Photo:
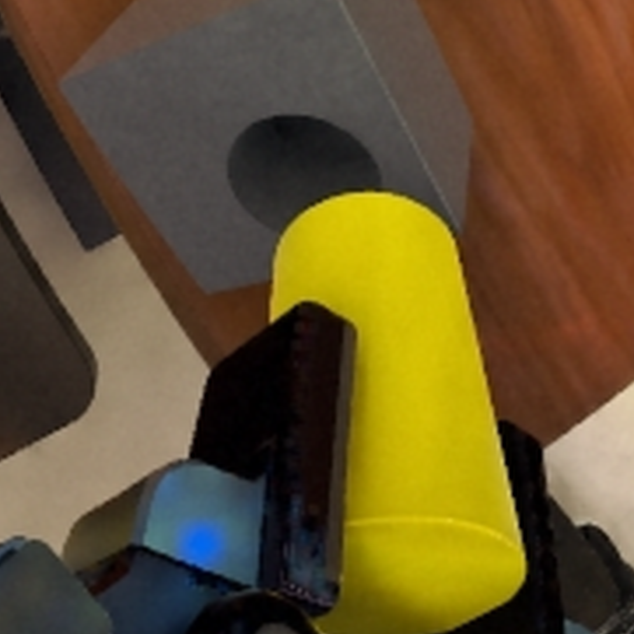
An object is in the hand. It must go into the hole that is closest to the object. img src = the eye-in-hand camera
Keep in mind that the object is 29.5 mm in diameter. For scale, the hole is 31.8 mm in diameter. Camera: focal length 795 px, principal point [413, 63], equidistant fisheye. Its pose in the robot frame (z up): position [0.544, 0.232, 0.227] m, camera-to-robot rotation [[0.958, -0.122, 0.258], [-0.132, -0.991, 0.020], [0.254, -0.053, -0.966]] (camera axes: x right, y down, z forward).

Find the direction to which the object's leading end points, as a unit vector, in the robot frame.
[0.20, 0.43, -0.88]
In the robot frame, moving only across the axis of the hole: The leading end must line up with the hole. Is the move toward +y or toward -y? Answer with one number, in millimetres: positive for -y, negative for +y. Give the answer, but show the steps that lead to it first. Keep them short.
Move to the right ≈ -15.0 mm, along [0.89, -0.41, 0.19]
Move away from the viewer ≈ 11.3 mm, along [-0.23, -0.77, -0.59]
y: -15.0 × -0.41 + 11.3 × -0.77 = -2.6 mm
So: 2.6
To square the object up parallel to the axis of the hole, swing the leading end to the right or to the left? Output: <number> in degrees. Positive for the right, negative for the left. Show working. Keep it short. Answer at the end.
Leading end at [366, 265]
50 mm back along its center line: [386, 530]
If it were straight, that would be at [303, 544]
The difference has a component of 71.4 px to the right
At about 8.56 px/mm, that's 71.4 / 8.56 = 8.3 mm
Its rear end leans asin(8.3 / 50) = 10° that way, so its leading end points to the left
So: 10
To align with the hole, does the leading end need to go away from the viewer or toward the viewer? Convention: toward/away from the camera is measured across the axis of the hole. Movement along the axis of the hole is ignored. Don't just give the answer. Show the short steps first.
Leading end at [366, 265], hole at [303, 181]
Gap along the axis ≈ 29.1 mm
Pushed straight in, it lands at [390, 160]
Its miss has a component of 45.2 px toward the viewer
Scale that way ≈ 4.01 px/mm
Offset = 45.2 / 4.01 = 11.3 mm
So: away
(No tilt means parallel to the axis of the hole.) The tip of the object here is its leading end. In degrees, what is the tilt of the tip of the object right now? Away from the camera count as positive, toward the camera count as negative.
+8°
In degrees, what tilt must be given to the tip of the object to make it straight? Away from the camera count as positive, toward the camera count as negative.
-8°
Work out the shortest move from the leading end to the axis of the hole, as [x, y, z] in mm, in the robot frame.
[-16.0, -2.5, -9.5]
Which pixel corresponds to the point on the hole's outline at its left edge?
[227, 157]
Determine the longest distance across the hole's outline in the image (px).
160 px
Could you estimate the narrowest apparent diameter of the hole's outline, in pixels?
121 px
